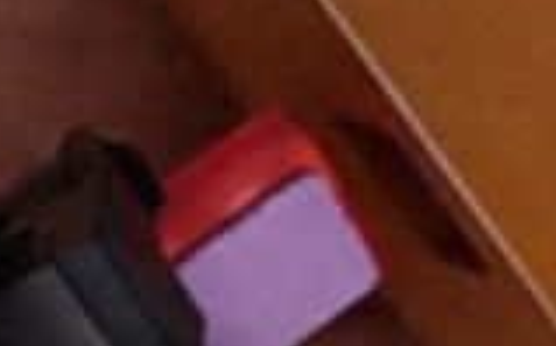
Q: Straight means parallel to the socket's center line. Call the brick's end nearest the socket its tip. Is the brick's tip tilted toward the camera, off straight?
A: Yes.
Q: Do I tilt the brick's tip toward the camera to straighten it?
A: No.
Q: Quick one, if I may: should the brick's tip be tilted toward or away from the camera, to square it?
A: Away
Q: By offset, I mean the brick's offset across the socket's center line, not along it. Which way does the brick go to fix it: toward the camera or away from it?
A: Toward the camera, 5.2 mm.
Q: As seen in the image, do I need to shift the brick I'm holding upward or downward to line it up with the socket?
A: downward
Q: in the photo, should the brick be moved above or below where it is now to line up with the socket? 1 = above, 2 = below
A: 2
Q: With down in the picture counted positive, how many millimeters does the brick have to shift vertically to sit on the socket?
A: 4.6 mm
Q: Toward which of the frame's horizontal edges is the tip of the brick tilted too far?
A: Toward the bottom edge
